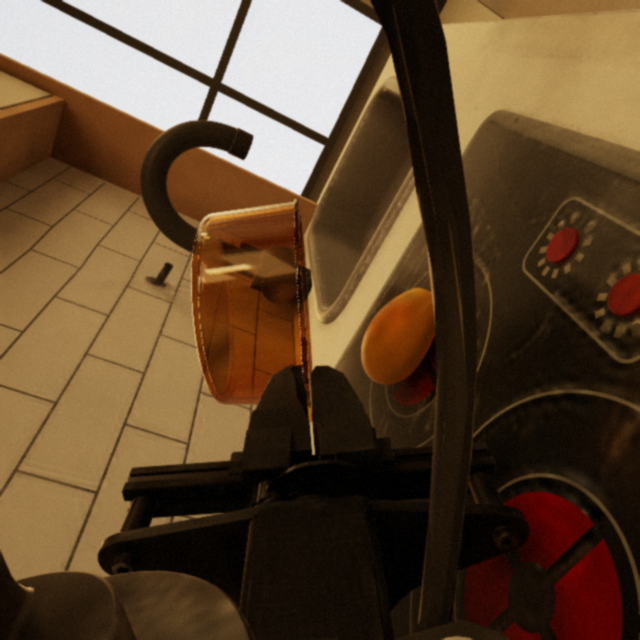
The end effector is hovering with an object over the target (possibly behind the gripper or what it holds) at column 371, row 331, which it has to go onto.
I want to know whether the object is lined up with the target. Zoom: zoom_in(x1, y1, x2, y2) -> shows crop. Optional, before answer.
zoom_in(150, 130, 470, 450)
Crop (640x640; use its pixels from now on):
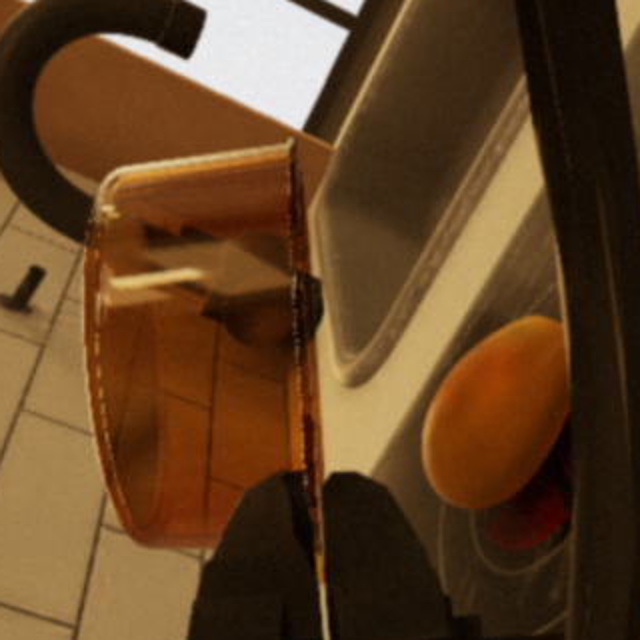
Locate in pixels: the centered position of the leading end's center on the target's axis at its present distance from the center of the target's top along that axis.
[311, 348]
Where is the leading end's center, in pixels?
[312, 347]
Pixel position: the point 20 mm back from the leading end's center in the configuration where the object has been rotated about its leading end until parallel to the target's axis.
[223, 310]
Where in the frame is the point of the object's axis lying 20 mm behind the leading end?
[216, 354]
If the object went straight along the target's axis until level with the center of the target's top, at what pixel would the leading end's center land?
[444, 401]
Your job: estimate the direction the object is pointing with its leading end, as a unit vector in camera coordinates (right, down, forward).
[1.00, -0.07, 0.00]
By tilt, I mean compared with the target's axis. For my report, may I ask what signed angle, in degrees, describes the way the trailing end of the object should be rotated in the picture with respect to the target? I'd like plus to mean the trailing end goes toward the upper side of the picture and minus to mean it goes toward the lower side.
+26.4°
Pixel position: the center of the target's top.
[443, 402]
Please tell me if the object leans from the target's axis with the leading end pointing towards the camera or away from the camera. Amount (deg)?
15.0° towards
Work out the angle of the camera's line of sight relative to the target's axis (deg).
68.5
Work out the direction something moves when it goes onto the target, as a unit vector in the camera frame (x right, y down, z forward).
[0.89, 0.36, 0.27]
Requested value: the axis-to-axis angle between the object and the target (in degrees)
30.1
